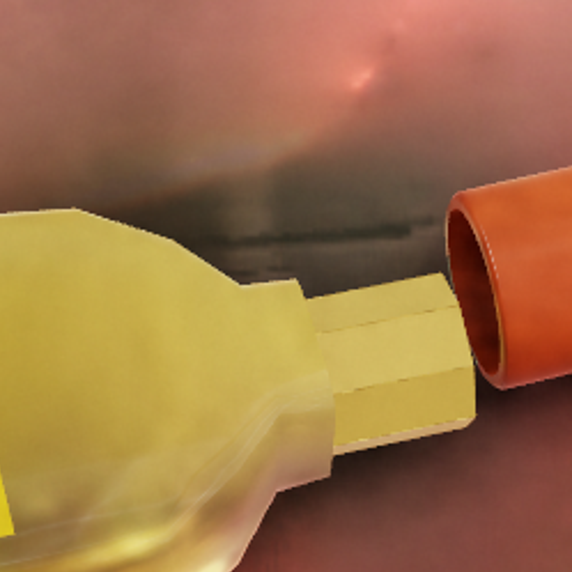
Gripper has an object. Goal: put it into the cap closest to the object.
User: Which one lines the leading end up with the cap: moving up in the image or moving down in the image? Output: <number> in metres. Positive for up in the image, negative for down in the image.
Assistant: 0.0051

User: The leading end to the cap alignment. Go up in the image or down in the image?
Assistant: up

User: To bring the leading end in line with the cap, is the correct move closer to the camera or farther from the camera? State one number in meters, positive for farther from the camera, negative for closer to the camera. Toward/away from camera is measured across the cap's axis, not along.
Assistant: 0.0034

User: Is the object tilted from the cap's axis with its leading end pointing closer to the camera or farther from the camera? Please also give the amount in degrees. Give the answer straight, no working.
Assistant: farther, 1°

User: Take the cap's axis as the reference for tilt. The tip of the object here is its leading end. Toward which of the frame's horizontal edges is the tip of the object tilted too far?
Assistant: Toward the bottom edge

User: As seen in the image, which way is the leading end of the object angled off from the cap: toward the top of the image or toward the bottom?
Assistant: bottom

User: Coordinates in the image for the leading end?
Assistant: [453, 350]

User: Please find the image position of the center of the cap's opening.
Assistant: [473, 292]

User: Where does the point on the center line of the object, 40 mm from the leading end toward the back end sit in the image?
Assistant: [54, 431]

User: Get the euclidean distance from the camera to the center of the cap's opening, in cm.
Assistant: 35.4 cm

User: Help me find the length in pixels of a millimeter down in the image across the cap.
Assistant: 9.9

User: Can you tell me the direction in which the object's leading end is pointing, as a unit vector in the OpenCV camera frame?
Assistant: [0.95, -0.18, 0.27]

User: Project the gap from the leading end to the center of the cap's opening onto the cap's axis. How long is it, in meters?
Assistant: 0.0041 m

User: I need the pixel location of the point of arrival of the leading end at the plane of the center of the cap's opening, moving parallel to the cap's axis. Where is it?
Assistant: [492, 341]

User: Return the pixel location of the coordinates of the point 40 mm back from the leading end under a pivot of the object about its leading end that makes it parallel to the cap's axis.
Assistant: [57, 444]

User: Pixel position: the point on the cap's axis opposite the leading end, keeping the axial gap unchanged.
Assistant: [435, 301]
